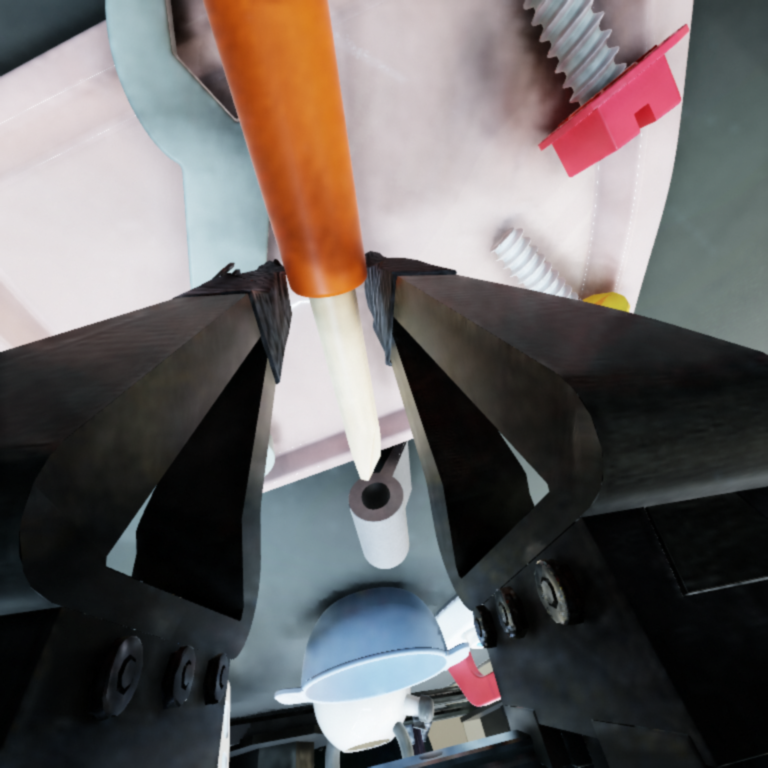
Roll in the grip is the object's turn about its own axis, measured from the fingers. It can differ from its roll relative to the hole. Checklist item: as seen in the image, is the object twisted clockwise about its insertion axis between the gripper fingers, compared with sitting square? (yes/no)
Yes

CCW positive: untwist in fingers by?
+30°

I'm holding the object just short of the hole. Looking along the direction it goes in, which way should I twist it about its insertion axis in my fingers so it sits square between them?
Counterclockwise

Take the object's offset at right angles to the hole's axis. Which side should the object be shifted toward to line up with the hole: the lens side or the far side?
the far side

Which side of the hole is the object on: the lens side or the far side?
the lens side
